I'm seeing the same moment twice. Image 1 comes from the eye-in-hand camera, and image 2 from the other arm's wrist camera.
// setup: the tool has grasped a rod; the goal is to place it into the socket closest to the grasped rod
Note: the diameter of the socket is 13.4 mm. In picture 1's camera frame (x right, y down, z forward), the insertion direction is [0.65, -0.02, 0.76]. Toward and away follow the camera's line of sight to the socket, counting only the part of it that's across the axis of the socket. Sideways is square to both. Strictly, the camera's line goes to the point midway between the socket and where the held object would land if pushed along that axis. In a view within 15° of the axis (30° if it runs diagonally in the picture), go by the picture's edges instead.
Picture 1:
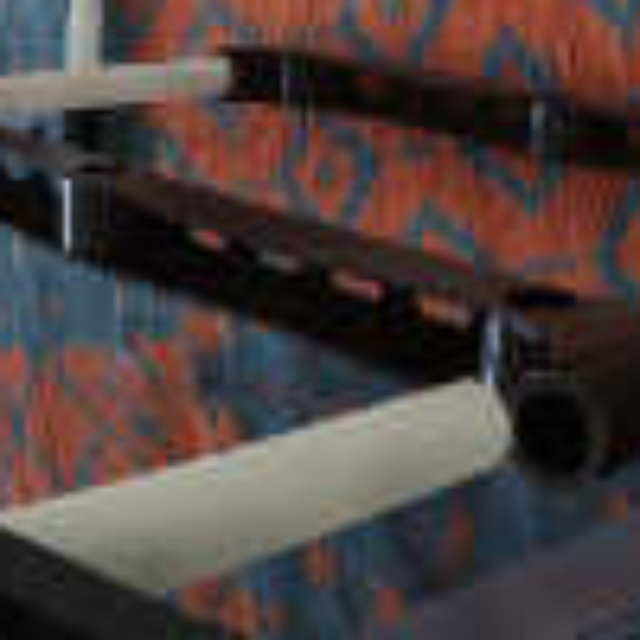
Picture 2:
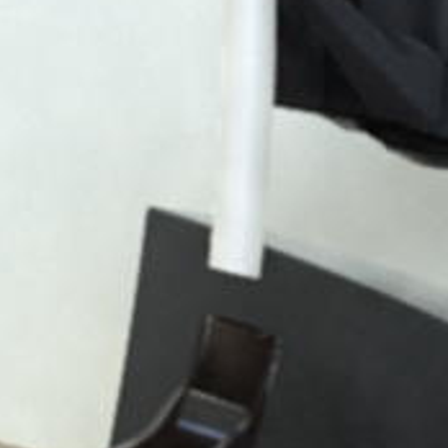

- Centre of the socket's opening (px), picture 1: (553,433)
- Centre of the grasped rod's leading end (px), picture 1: (472,425)
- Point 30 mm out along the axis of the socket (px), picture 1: (421,495)
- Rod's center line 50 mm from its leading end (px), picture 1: (209,516)
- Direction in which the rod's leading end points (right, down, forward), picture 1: [0.63, 0.03, 0.78]
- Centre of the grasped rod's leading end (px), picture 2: (234,271)
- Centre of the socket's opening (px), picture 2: (242,326)
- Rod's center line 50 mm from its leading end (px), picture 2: (247,82)
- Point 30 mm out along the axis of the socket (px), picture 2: (260,216)
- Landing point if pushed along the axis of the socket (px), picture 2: (225,323)
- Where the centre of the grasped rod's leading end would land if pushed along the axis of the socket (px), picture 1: (531,400)
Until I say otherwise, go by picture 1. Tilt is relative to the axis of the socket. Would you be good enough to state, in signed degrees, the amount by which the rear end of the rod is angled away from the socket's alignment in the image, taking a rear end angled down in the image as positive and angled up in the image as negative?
-2°
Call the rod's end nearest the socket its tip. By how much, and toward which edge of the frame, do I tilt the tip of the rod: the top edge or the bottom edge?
2° toward the top edge
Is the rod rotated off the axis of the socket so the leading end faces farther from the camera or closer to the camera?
Farther
